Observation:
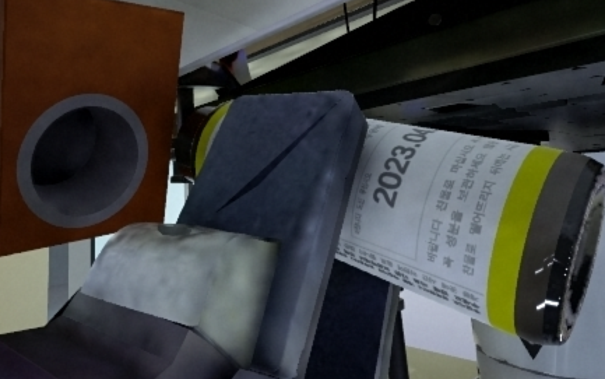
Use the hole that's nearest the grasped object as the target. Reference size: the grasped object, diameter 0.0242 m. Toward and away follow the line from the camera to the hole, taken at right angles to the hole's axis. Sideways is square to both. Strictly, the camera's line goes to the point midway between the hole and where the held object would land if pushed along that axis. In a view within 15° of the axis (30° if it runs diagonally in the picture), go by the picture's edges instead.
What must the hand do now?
Swing the grasped object's rear end 3° down in the image, pivoting on its leading end. Move the grasped object 15.0 mm down in the image and 17.4 mm toward the camera. Then guide it straight in.
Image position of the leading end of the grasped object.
[205, 144]
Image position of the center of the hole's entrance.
[89, 162]
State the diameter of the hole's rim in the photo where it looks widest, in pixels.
117 px
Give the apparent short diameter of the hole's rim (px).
100 px
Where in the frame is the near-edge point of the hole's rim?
[37, 141]
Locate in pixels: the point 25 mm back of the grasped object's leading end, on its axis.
[289, 169]
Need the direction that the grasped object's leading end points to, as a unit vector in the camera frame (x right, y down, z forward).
[-0.66, -0.16, 0.73]
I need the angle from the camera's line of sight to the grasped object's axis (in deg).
43°
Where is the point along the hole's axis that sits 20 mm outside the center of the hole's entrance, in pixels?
[132, 188]
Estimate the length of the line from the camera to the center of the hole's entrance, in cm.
10.6 cm
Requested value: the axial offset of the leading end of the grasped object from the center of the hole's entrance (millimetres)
14.7 mm
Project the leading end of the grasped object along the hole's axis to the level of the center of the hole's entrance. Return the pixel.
[170, 131]
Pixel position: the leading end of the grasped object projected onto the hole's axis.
[119, 180]
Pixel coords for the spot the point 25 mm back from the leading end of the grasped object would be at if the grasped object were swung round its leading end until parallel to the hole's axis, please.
[286, 174]
